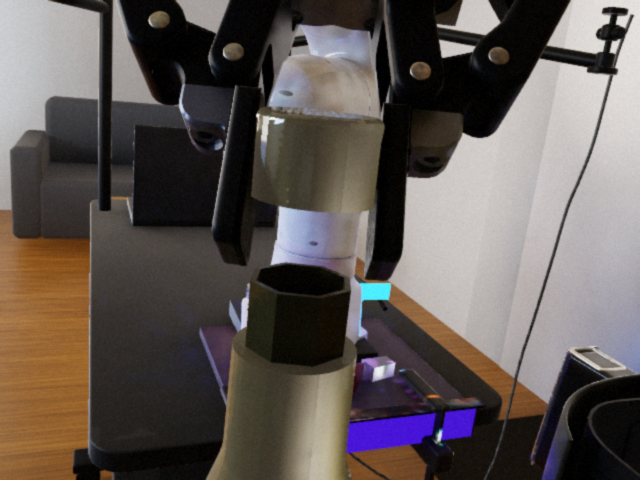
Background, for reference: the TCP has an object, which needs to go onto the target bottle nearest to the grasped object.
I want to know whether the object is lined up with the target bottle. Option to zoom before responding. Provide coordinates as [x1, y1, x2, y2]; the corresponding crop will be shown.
[80, 50, 410, 380]
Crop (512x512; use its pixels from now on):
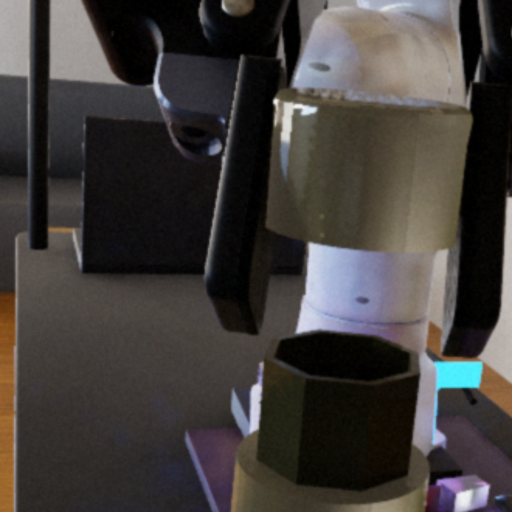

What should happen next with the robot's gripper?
Move the object 5.0 mm towards the camera. Then slide it straight on.
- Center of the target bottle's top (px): (343, 355)
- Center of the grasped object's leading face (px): (361, 228)
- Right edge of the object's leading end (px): (460, 238)
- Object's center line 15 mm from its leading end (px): (371, 130)
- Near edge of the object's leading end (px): (359, 250)
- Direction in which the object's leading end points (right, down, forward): [-0.10, 0.96, 0.26]
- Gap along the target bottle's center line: 19.0 mm
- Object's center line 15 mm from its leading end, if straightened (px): (371, 130)
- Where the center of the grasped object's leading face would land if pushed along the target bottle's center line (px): (350, 345)
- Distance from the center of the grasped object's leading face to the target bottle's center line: 5.1 mm
